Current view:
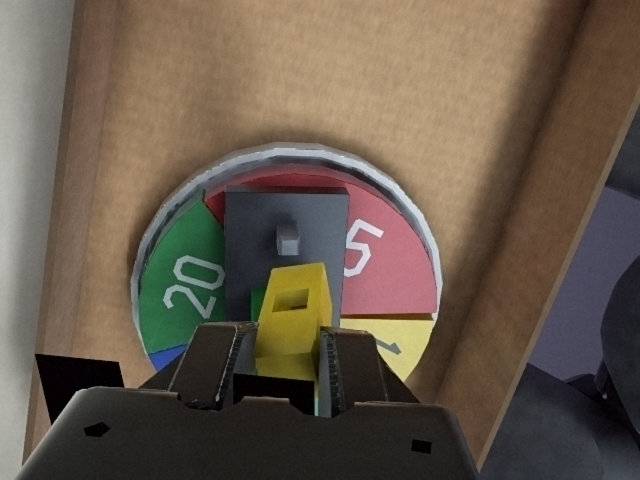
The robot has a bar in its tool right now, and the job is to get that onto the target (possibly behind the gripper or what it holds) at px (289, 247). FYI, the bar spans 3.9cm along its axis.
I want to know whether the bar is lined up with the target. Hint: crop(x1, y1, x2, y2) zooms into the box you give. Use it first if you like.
crop(250, 240, 400, 390)
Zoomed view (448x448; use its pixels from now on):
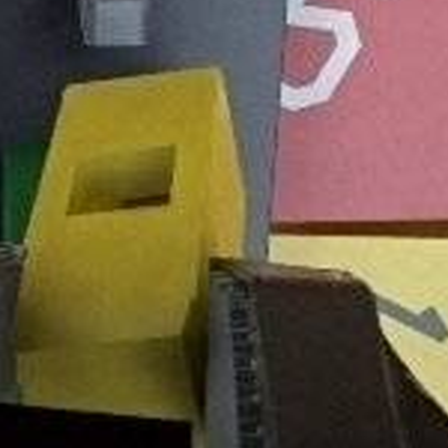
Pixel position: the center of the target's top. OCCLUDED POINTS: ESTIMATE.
(117, 23)
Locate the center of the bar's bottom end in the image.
(156, 143)
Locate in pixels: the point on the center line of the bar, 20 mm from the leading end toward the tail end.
(137, 265)
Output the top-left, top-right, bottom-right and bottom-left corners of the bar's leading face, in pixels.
(65, 84), (220, 64), (245, 200), (95, 218)
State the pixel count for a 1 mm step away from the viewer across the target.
8.9
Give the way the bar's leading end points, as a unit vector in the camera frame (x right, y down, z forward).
[0.05, -0.42, 0.91]
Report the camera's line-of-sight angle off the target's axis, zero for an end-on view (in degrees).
22.7°
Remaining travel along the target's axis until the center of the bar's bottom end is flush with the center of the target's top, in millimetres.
27 mm
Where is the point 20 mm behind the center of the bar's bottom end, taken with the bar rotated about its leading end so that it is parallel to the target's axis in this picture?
(180, 253)
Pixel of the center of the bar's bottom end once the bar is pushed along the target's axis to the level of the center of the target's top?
(132, 30)
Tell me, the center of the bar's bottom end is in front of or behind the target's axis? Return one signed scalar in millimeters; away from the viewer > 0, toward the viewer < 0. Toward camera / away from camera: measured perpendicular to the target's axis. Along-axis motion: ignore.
1
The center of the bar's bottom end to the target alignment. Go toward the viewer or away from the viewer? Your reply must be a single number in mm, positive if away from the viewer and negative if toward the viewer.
-1
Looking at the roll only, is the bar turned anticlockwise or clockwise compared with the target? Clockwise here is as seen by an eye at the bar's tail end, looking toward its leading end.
Anticlockwise
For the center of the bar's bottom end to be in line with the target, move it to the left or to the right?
Left
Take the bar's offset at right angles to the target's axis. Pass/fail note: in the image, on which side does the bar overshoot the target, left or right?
Right
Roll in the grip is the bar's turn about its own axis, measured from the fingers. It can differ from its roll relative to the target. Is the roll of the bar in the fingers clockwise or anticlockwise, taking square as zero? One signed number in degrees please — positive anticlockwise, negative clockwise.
13.2
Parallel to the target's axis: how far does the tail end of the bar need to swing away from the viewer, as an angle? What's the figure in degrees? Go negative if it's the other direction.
-1.4
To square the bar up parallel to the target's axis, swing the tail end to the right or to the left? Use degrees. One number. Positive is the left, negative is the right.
-10.3
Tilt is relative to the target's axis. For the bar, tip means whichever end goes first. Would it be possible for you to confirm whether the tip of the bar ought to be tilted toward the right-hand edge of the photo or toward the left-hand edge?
It ought to be tilted toward the left-hand edge.
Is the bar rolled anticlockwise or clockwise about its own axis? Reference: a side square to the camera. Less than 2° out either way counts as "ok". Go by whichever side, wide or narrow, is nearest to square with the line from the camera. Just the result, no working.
Anticlockwise
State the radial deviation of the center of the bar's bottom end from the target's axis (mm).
2 mm
